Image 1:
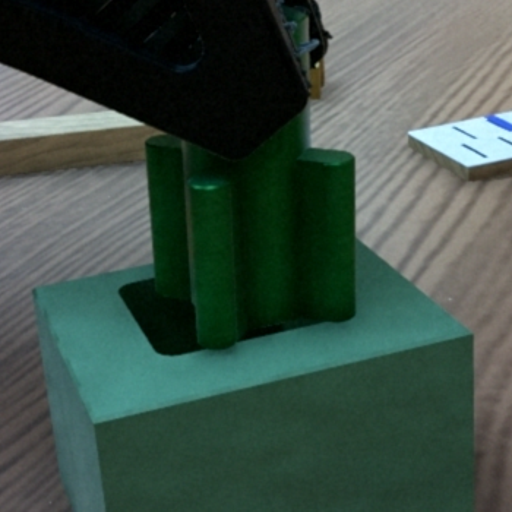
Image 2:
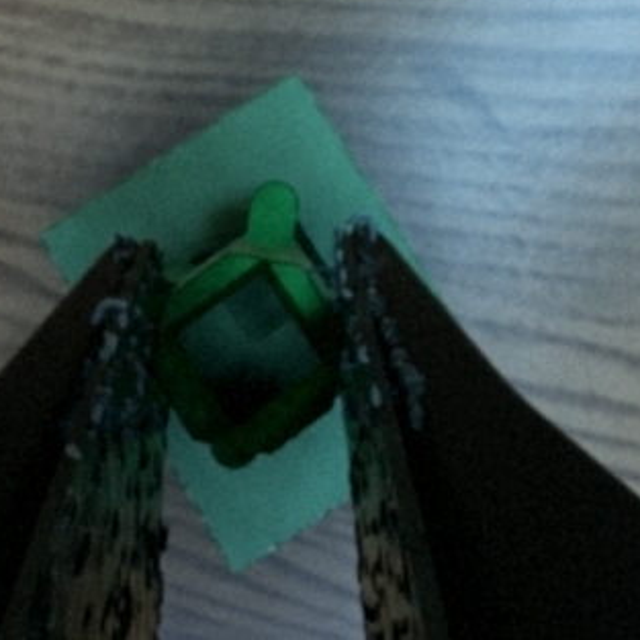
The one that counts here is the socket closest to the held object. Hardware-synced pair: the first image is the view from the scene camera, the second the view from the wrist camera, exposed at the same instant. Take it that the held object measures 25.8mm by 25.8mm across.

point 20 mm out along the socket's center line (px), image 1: [210, 186]
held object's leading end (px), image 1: [252, 301]

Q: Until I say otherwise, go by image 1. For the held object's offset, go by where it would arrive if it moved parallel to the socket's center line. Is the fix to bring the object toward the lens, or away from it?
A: Away from the lens, 2.2 mm.

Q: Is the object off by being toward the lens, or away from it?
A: Toward the lens, 2.2 mm.
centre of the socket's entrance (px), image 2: [255, 332]

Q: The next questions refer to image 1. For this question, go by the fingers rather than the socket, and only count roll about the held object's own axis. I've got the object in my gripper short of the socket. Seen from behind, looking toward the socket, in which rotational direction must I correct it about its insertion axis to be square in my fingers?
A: Clockwise

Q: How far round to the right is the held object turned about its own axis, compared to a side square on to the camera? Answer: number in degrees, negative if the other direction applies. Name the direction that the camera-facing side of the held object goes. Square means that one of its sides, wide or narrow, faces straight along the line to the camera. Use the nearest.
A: 22
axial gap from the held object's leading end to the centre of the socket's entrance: 0.6 mm
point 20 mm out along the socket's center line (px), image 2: [249, 363]
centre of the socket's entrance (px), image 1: [221, 301]
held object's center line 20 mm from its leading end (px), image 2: [256, 314]
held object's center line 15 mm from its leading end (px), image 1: [249, 214]
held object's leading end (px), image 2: [261, 296]
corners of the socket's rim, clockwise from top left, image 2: [125, 301], [285, 199], [388, 364], [225, 471]
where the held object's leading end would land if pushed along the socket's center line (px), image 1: [253, 305]

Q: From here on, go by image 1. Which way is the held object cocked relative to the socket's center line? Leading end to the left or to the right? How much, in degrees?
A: 2° left

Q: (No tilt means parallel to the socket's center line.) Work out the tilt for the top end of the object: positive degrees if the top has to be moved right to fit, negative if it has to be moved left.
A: -2°

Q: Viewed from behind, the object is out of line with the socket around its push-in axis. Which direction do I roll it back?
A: Clockwise

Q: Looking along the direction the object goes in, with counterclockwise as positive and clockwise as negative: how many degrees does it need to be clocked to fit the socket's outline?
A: -3°
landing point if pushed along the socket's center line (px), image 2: [261, 295]
